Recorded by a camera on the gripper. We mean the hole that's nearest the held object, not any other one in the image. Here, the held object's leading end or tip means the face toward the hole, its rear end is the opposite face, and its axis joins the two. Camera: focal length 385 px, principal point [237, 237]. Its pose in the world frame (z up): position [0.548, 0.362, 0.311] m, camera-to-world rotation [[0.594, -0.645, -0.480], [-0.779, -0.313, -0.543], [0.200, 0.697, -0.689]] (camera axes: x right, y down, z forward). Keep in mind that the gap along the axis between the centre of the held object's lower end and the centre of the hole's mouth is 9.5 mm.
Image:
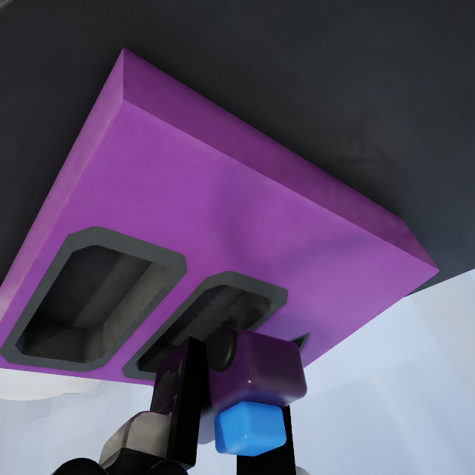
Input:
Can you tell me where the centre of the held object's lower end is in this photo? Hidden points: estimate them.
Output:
[220, 357]

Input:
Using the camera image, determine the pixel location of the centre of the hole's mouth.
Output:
[201, 336]

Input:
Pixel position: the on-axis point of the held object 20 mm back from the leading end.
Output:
[224, 415]

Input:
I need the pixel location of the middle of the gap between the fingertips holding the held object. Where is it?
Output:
[224, 371]

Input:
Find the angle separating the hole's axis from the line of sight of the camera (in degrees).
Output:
59.4

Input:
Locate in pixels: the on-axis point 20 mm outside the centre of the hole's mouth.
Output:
[209, 388]

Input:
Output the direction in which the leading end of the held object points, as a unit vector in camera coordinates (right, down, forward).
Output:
[-0.09, -0.75, 0.65]

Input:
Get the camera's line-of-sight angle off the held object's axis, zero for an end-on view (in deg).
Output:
66.1

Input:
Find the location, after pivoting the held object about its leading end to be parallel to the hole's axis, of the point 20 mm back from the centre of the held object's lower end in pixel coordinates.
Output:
[230, 412]

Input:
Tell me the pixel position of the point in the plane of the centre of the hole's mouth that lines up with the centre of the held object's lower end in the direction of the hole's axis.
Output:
[216, 334]

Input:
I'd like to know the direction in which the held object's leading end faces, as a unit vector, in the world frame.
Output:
[0.12, -0.05, -0.99]

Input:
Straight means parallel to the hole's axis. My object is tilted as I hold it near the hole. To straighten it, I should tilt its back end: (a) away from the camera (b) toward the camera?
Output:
b

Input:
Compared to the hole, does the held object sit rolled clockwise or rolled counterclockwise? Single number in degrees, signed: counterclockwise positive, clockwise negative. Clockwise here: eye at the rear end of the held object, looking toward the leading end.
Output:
1.1

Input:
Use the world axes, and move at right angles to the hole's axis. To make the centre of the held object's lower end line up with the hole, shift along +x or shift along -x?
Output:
-x

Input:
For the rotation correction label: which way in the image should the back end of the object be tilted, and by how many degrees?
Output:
Right, 6.4°

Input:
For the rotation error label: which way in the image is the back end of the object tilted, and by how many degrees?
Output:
Left, 6.4°

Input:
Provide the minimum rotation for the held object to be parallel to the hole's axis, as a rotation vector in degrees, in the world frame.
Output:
[3, 7, 0]

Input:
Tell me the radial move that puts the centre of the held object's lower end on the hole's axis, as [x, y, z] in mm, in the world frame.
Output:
[-3.4, 4.6, 0.0]
